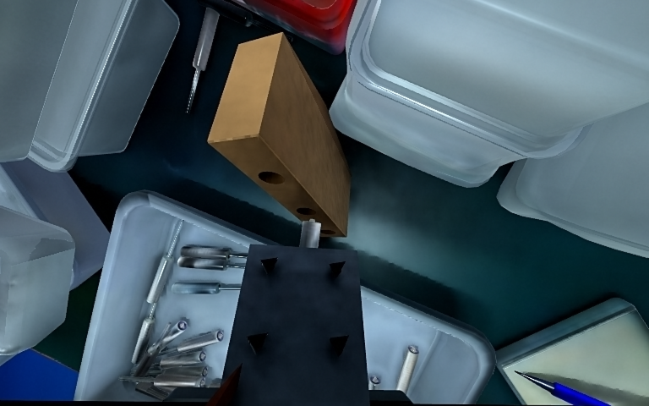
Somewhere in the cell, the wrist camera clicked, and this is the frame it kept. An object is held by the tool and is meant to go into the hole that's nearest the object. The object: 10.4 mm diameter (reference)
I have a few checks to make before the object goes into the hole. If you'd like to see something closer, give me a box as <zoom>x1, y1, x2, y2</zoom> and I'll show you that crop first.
<zoom>260, 190, 360, 290</zoom>
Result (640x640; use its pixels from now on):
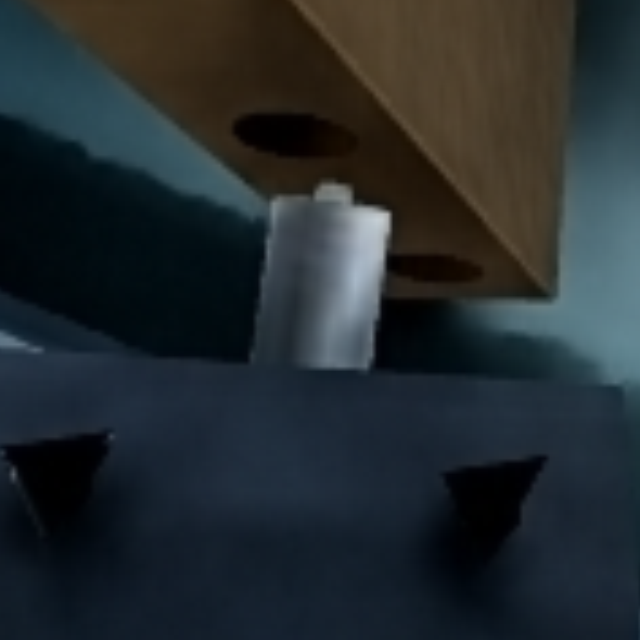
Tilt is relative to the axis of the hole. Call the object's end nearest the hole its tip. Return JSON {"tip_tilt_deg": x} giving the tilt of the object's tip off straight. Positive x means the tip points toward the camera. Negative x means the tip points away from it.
{"tip_tilt_deg": 15}
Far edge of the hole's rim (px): x=293, y=157
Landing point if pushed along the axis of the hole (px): x=338, y=158
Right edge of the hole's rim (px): x=359, y=144
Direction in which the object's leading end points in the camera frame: [0.13, -0.98, 0.13]
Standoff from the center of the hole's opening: 0.0024 m
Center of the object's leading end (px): x=335, y=183
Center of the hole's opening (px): x=295, y=136
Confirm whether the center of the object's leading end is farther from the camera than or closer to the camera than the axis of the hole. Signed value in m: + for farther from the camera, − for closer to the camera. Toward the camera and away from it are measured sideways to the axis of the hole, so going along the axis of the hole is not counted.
+0.0043
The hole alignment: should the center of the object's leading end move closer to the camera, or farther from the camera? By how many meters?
Closer, 0.0043 m
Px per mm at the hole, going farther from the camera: 3.9
